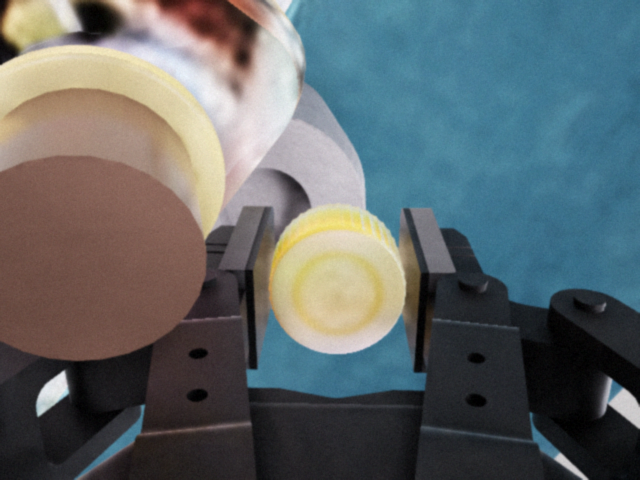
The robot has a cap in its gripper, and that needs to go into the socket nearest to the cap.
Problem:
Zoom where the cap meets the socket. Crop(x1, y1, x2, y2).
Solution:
crop(130, 10, 520, 400)
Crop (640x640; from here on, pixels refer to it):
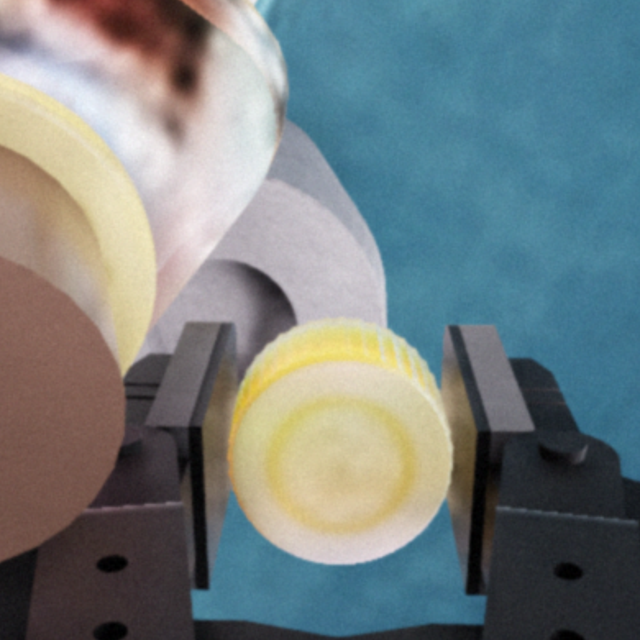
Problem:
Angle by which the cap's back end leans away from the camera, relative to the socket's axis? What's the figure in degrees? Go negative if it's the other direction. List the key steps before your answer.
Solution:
Leading end at (338, 417)
10 mm back along its center line: (339, 440)
If it were straight, that would be at (335, 443)
The difference has a component of 4.2 px nearer to the camera
At about 6.61 px/mm, that's 4.2 / 6.61 = 0.6 mm
Its back end leans asin(0.6 / 10) = 3° that way, so its leading end points further from the camera
=> -3
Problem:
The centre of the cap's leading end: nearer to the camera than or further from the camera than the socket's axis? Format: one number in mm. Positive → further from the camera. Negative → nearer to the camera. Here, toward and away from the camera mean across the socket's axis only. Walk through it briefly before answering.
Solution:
Leading end at (338, 417), socket at (222, 333)
Gap along the axis ≈ 62.5 mm
Pushed straight in, it lands at (349, 303)
Its miss has a component of 64.4 px nearer to the camera
Scale that way ≈ 4.69 px/mm
Offset = 64.4 / 4.69 = 13.7 mm
=> -13.7
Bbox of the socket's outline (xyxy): [146, 259, 298, 405]
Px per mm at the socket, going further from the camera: 4.6
